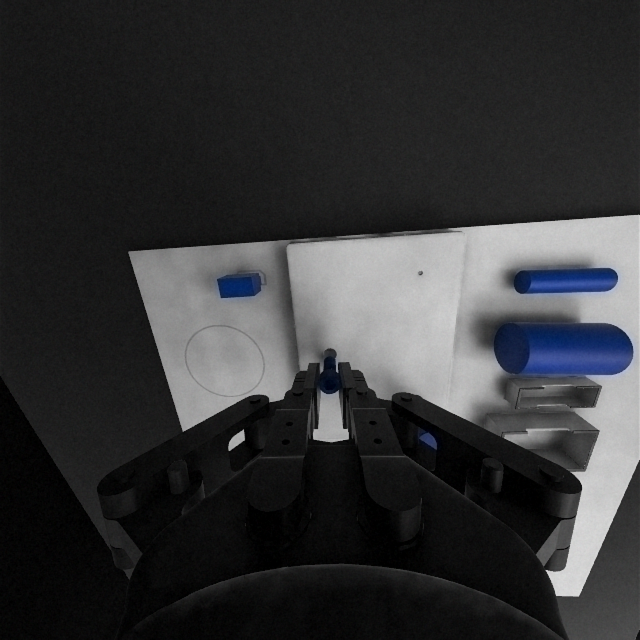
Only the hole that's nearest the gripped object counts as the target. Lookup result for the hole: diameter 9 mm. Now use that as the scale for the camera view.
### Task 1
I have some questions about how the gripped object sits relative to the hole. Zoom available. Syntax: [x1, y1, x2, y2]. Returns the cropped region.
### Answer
[280, 300, 380, 400]
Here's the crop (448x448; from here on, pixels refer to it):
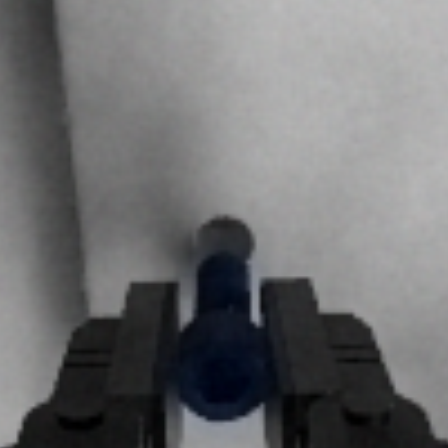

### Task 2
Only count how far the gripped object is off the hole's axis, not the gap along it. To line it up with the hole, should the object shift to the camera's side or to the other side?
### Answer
the camera's side

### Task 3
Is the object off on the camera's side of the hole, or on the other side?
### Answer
the other side
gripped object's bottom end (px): x=223, y=274
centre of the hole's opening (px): x=224, y=243
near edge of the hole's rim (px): x=224, y=217
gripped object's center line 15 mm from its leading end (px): x=222, y=328
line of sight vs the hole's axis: 27 degrees
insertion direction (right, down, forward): [0.05, -0.33, 0.94]
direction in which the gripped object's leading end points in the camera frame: [0.05, -0.36, 0.93]
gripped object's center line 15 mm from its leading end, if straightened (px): x=222, y=325
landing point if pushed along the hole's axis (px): x=223, y=268
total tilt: 2 degrees
